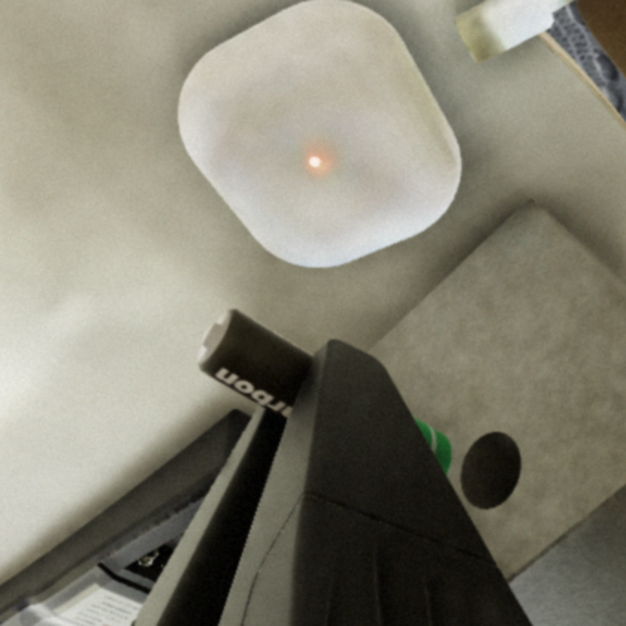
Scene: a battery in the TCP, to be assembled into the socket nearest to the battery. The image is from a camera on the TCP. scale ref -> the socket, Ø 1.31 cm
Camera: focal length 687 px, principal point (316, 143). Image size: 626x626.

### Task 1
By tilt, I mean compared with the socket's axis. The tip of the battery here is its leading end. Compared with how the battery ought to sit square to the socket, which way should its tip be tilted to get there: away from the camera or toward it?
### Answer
Away from the camera
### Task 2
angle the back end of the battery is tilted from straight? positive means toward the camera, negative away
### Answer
-7°
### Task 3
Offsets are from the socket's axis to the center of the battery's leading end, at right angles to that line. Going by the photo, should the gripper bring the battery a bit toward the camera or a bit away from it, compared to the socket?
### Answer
A bit away from the camera, 1 mm.
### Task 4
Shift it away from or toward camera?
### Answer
Away
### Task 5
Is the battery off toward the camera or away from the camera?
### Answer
toward the camera
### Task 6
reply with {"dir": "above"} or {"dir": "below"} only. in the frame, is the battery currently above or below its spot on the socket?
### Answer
{"dir": "below"}
